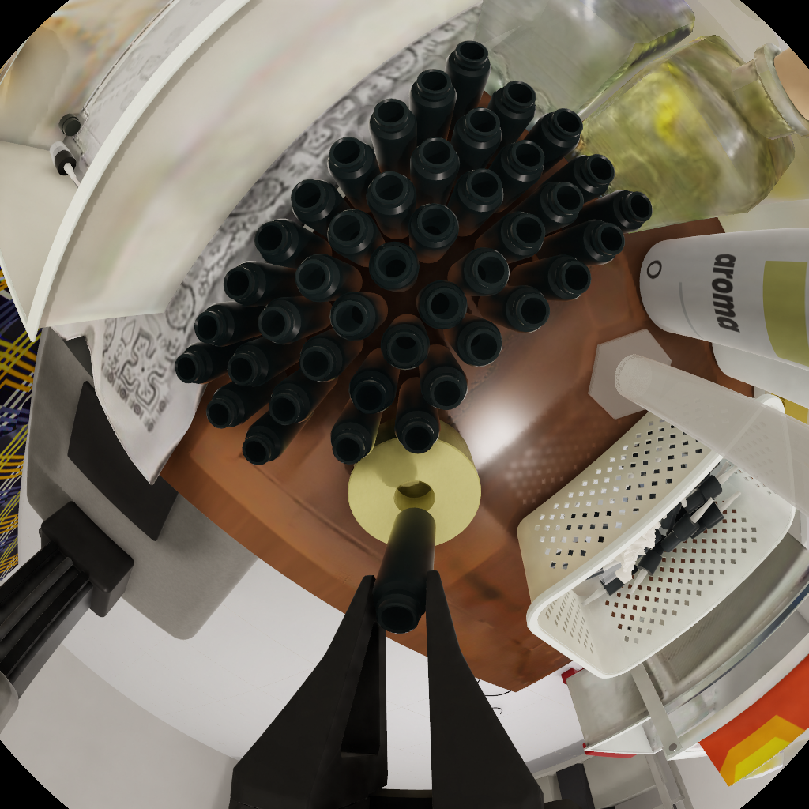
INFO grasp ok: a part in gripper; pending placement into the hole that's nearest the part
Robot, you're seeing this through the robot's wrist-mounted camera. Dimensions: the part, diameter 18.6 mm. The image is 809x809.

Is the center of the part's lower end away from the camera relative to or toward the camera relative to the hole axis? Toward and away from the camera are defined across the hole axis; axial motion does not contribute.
toward

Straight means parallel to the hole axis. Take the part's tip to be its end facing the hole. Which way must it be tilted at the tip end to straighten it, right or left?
left

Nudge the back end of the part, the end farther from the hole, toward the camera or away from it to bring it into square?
Away from it
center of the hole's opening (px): (414, 498)
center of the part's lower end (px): (414, 525)
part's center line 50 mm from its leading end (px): (402, 592)
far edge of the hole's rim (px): (414, 515)
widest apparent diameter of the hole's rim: 42 px
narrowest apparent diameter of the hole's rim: 35 px
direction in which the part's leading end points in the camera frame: [0.11, -0.13, 0.99]
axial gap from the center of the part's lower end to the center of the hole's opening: 26.7 mm
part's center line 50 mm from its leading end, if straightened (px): (415, 611)
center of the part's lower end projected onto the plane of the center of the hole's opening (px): (414, 494)
